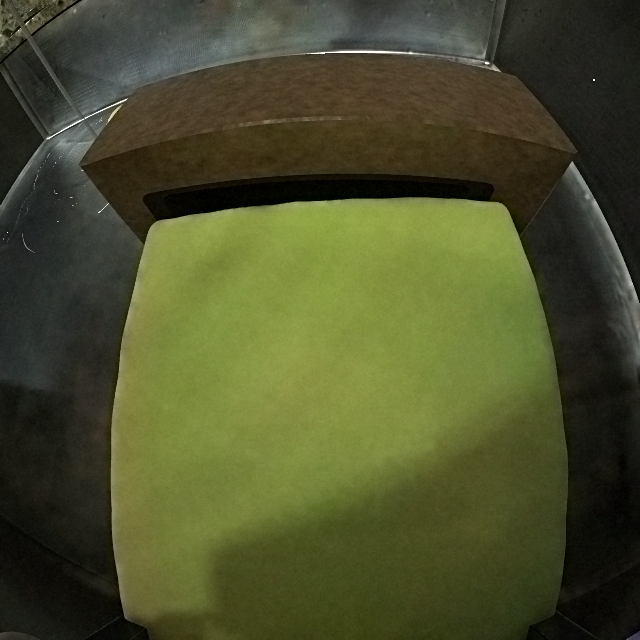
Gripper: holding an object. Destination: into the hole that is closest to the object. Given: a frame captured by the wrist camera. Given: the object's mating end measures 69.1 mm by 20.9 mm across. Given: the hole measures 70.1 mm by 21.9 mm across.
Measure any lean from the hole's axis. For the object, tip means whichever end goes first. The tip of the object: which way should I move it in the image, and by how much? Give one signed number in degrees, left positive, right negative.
-2°
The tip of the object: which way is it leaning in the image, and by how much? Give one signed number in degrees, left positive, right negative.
2°
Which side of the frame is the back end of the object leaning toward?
Right
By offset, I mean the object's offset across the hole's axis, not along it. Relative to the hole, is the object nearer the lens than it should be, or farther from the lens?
Nearer
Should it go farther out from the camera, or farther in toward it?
Farther out from the camera, 6.6 mm.
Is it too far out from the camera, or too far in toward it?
Too far in toward the camera, 6.6 mm.
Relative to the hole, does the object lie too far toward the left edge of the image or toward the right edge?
It lies too far toward the right edge.
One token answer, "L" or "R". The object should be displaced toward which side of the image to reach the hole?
L
